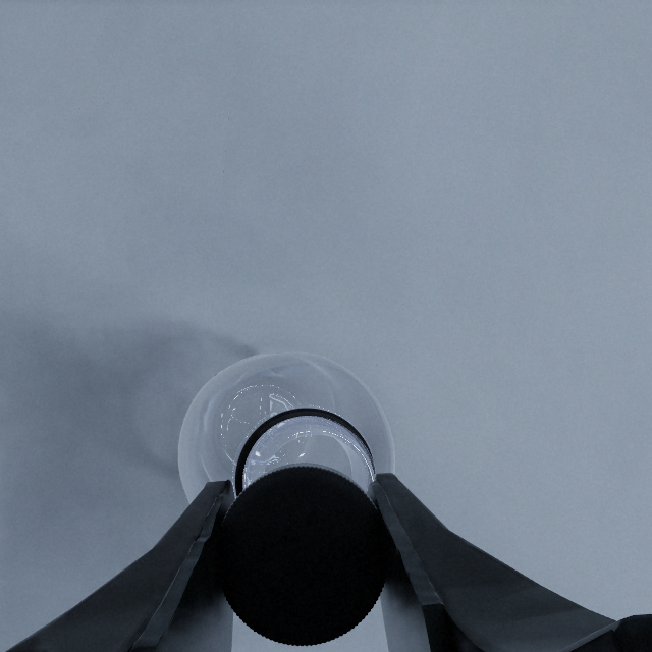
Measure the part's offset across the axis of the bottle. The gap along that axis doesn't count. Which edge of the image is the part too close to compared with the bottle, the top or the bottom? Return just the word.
bottom

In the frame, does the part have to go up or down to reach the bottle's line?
It has to go up in the frame.

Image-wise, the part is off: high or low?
Low

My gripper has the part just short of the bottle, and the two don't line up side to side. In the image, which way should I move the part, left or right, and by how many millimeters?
Right, 3.1 mm

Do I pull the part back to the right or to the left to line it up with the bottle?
right

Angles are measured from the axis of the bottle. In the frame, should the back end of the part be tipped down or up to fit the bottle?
down

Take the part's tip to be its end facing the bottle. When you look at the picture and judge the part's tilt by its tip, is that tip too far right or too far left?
The tip is too far right.
